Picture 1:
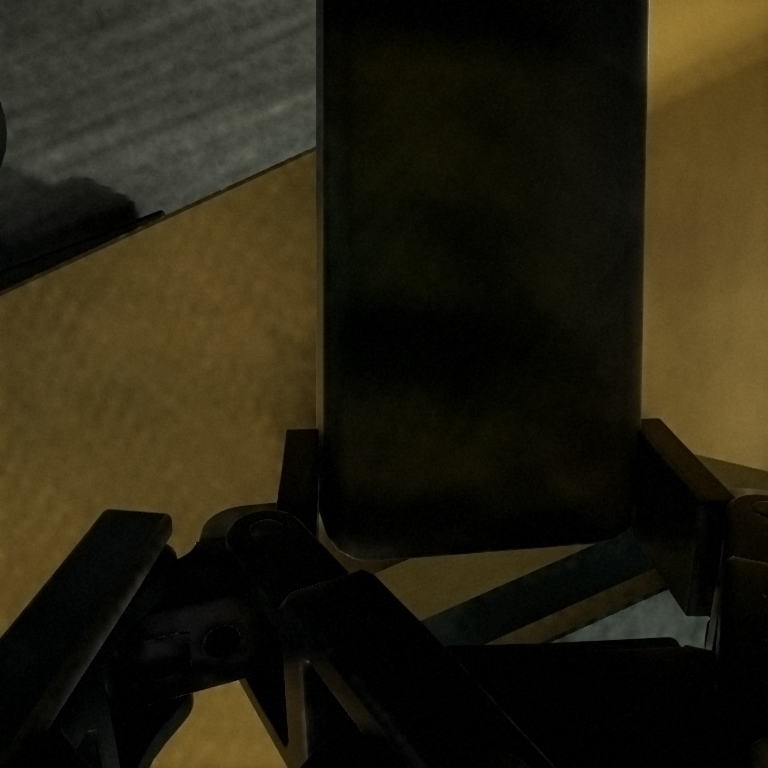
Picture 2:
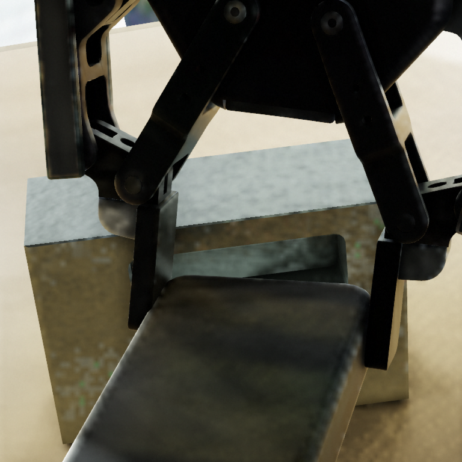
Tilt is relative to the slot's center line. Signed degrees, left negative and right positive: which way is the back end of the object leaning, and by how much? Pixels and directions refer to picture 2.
-19°

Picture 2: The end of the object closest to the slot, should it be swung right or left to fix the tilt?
It should be swung left.

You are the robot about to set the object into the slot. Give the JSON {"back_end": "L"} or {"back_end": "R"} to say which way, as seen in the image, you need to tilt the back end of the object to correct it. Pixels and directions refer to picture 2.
{"back_end": "R"}

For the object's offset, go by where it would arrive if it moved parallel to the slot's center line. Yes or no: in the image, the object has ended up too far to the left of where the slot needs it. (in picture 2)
No

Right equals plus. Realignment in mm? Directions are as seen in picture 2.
-8.5 mm

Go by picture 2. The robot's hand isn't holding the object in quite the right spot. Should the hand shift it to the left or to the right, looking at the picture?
It should shift it to the left.

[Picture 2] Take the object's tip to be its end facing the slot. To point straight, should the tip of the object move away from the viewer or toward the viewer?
toward

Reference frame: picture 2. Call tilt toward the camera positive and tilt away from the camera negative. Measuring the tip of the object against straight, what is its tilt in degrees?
-8°

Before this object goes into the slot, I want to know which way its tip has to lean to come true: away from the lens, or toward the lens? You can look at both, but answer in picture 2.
Toward the lens

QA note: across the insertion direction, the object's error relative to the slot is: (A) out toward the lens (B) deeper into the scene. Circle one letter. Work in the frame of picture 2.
B
